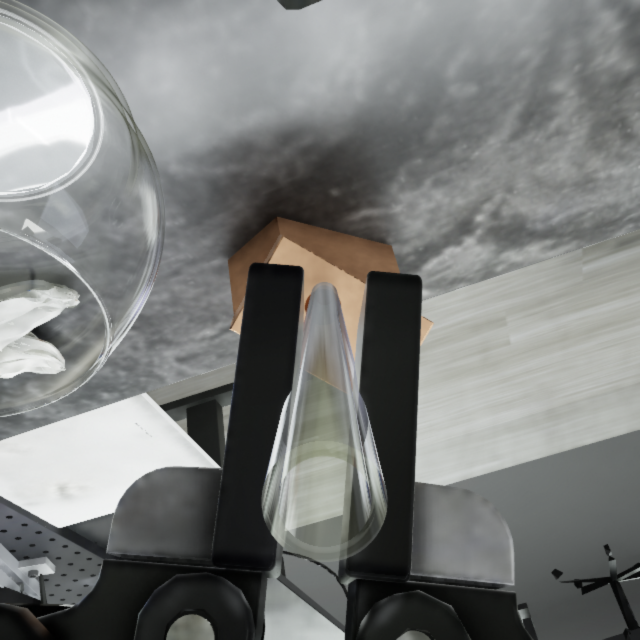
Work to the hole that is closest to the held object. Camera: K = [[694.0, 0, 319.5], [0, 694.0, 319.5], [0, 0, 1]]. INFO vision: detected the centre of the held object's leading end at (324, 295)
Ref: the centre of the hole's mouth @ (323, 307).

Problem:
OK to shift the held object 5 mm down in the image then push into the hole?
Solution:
Not yet. Swing the held object's rear end 5.1° right, pivoting on its leading end. Then make that move, and push it straight in.
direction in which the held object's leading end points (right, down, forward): [0.01, -0.12, 0.99]
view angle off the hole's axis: 8.4°
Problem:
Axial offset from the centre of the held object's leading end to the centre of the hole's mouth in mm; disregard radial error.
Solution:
Hard to tell from nearly end-on: about 0 to 13 mm. A look from the side would settle it.
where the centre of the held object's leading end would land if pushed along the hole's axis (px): (324, 295)
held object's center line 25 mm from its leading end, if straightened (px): (330, 302)
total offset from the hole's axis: 5 mm
